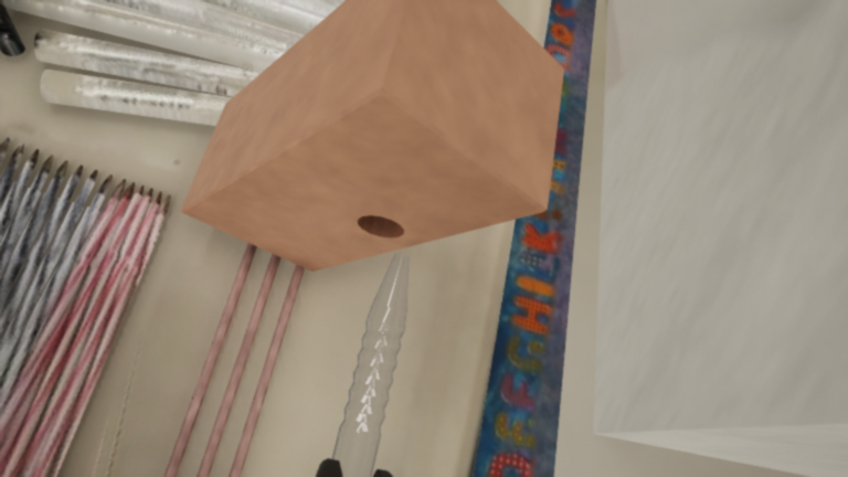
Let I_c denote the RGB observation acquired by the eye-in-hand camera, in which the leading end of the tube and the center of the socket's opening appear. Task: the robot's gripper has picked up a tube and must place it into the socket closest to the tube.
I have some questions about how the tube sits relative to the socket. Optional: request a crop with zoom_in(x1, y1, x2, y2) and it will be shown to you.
zoom_in(320, 160, 520, 360)
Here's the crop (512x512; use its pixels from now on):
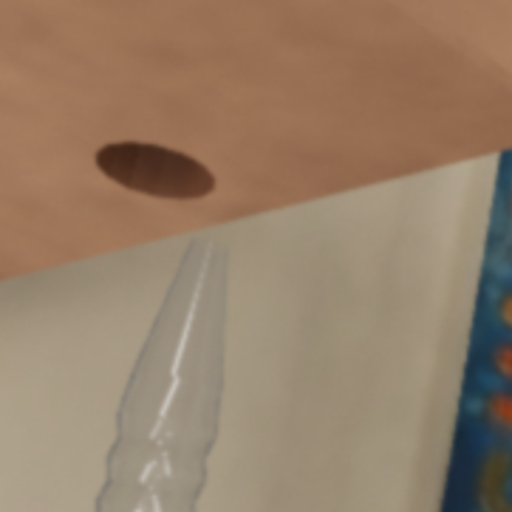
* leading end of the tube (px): [210, 244]
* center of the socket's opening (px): [155, 171]
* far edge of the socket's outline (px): [150, 195]
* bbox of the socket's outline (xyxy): [95, 142, 214, 199]
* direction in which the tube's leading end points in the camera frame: [0.21, -0.93, 0.31]
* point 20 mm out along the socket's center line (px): [104, 369]
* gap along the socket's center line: 5 mm
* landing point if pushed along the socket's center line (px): [220, 199]
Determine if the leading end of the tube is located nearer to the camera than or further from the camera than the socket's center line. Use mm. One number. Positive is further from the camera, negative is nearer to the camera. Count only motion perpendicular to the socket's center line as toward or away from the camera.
3
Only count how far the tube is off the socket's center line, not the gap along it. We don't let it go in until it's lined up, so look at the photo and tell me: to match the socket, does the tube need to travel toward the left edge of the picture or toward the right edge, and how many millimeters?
Toward the left edge, 7 mm
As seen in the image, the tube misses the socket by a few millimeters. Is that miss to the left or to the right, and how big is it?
To the right, 7 mm
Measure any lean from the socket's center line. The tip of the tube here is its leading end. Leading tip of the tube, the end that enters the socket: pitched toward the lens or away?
Toward the lens
